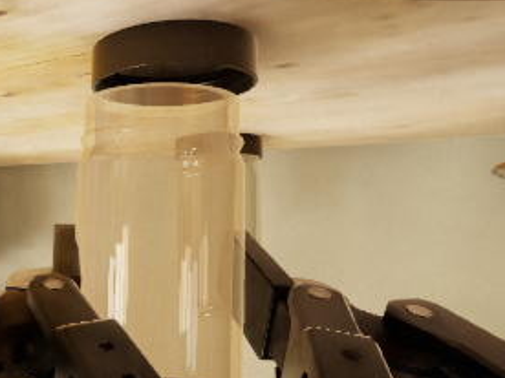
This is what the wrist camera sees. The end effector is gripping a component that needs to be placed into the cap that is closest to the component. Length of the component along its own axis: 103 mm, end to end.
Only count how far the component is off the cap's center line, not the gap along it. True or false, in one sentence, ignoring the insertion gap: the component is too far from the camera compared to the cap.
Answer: False, it is not too far from the camera.
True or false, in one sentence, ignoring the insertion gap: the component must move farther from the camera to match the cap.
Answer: True, it must move farther from the camera.
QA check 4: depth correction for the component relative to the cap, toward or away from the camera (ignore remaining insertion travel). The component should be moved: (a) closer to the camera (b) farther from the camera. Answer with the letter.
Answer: b
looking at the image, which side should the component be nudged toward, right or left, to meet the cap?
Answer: right
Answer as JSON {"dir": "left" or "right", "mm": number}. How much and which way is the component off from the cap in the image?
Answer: {"dir": "left", "mm": 3.3}
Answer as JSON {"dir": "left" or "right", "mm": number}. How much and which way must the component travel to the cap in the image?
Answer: {"dir": "right", "mm": 3.3}
